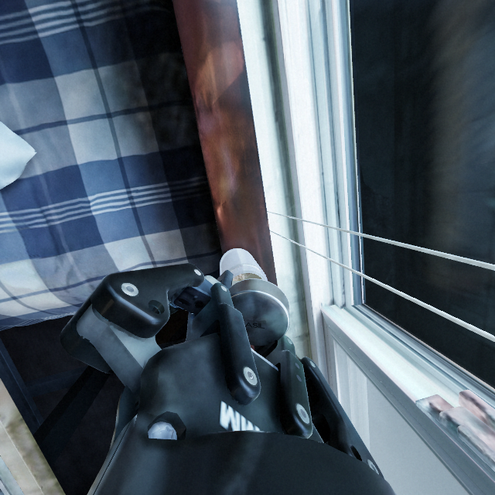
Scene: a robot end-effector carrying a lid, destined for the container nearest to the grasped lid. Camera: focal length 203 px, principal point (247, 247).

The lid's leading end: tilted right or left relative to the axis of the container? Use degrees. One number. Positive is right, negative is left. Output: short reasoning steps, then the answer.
Leading end at (255, 306)
10 mm back along its center line: (254, 316)
If it were straight, that would be at (258, 313)
The difference has a component of 5.3 px left
At about 1.6 px/mm, that's 5.3 / 1.6 = 3.3 mm
Its rear end leans asin(3.3 / 10) = 19° that way, so its leading end points right
Answer: 19

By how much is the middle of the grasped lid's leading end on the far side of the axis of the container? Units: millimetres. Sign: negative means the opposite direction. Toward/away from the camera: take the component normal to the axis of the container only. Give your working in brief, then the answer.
Leading end at (255, 306), container at (246, 292)
Gap along the axis ≈ 31.9 mm
Pushed straight on, it lands at (249, 287)
Its miss has a component of 3.6 px toward the camera
Scale that way ≈ 1.12 px/mm
Offset = 3.6 / 1.12 = 3.2 mm
Answer: -3.2

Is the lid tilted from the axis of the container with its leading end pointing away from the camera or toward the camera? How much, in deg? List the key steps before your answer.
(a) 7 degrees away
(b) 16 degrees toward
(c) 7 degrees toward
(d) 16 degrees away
Leading end at (255, 306)
10 mm back along its center line: (254, 316)
If it were straight, that would be at (258, 313)
The difference has a component of 1.8 px away from the camera
At about 1.43 px/mm, that's 1.8 / 1.43 = 1.3 mm
Its rear end leans asin(1.3 / 10) = 7° that way, so its leading end points toward the camera
Answer: c

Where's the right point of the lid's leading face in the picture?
(288, 301)

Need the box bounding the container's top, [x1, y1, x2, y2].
[223, 270, 268, 313]

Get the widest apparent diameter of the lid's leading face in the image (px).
66

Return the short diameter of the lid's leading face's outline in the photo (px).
52

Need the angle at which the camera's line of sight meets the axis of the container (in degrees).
25

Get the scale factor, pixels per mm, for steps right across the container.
1.2
